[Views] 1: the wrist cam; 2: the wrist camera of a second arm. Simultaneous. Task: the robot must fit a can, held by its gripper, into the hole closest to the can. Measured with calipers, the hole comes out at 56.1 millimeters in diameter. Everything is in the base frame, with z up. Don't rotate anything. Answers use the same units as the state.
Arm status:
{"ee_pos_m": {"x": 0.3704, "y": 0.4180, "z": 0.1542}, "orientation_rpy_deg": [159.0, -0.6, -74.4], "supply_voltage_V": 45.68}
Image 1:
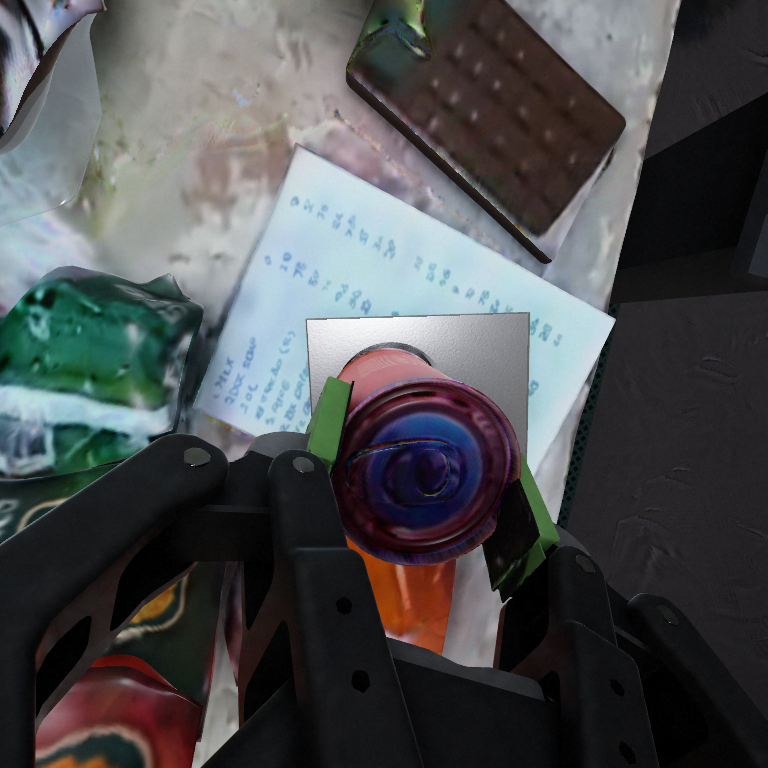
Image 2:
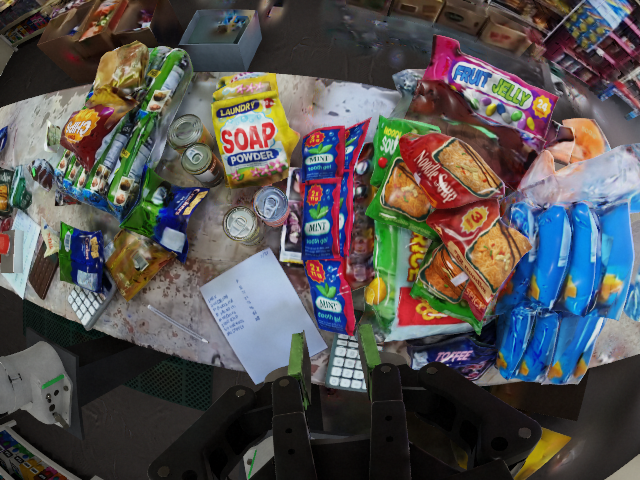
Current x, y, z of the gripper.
{"x": 0.3704, "y": 0.4180, "z": 0.1542}

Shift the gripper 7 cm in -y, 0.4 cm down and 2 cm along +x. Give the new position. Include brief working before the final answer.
Now at {"x": 0.3704, "y": 0.4180, "z": 0.1542}
Move by {"x": 0.0200, "y": -0.0700, "z": -0.0040}
x: 0.3704 + 0.0200 = 0.3904
y: 0.4180 - 0.0700 = 0.3480
z: 0.1542 - 0.0040 = 0.1502
Answer: {"x": 0.3904, "y": 0.3480, "z": 0.1502}
